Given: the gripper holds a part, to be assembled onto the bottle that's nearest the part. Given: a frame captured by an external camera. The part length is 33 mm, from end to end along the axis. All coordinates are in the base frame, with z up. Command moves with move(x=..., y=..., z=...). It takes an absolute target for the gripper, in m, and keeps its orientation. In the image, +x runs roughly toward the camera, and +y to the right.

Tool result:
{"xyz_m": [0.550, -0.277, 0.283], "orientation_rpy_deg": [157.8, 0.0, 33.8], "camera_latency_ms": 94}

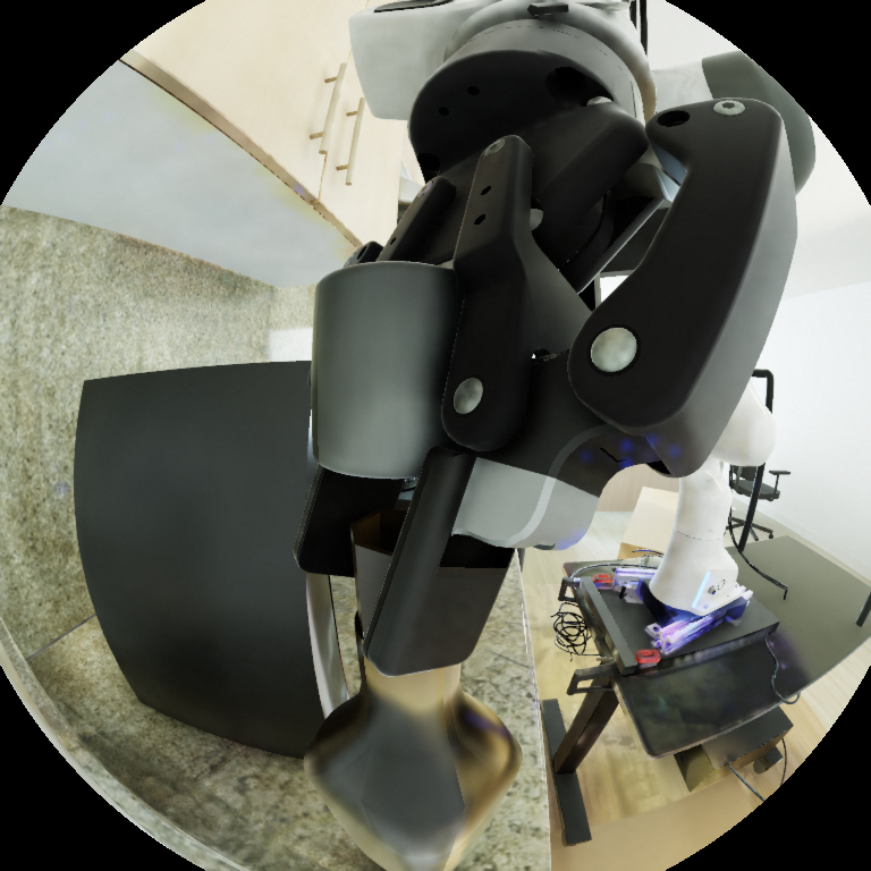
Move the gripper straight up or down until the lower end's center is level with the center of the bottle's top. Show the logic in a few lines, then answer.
Now at [0.550, -0.277, 0.283]
Move by [0.000, 0.000, -0.016]
x: 0.550 + 0.000 = 0.550
y: -0.277 + 0.000 = -0.277
z: 0.283 - 0.016 = 0.267
Answer: move(x=0.550, y=-0.277, z=0.267)

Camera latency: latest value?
94 ms
